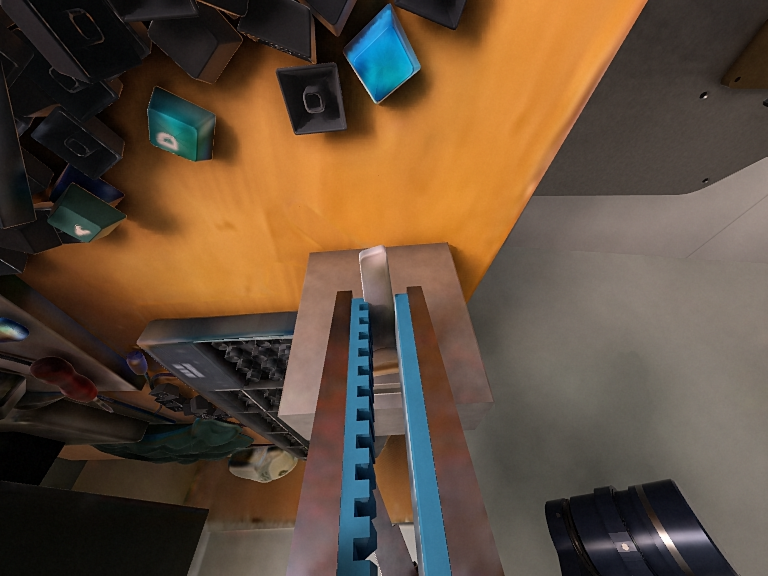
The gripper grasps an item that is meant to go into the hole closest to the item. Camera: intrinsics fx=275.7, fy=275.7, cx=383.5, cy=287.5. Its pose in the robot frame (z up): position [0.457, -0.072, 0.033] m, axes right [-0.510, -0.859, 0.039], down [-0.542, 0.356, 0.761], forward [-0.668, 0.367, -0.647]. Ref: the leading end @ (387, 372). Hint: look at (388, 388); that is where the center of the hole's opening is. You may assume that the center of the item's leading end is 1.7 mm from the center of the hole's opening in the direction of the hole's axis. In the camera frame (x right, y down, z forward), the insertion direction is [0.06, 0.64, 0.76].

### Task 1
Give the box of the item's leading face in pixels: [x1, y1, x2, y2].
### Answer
[357, 364, 417, 379]
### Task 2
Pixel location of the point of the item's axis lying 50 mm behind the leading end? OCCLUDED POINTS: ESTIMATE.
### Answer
(378, 281)
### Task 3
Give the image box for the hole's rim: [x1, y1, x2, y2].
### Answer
[355, 382, 422, 395]
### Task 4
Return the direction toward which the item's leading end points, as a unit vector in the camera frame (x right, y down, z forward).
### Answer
[0.05, 0.63, 0.77]
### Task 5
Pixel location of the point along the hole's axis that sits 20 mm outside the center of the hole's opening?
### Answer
(385, 364)
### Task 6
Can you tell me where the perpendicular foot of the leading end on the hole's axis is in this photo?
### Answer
(388, 386)
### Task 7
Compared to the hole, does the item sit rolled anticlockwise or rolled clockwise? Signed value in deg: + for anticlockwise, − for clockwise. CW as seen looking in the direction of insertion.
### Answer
+7
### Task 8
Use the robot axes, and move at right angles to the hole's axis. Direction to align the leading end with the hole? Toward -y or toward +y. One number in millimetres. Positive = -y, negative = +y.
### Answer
0.0
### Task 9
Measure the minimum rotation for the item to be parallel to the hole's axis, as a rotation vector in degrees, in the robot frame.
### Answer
[0, 1, 1]
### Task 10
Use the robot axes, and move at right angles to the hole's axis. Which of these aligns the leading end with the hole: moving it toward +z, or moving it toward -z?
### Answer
+z
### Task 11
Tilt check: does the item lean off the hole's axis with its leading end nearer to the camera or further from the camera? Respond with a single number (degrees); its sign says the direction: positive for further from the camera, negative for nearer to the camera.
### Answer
+1
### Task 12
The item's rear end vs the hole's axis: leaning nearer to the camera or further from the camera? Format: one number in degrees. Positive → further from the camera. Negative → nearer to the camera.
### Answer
-1
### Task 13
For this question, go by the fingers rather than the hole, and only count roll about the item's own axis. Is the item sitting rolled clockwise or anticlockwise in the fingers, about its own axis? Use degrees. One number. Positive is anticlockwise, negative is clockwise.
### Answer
+6
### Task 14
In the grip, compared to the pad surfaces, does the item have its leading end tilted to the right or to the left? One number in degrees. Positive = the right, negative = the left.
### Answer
+1
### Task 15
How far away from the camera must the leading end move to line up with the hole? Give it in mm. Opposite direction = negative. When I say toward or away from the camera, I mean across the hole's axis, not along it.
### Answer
-5.3
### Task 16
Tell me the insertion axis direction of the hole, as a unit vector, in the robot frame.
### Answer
[-0.89, 0.46, 0.00]
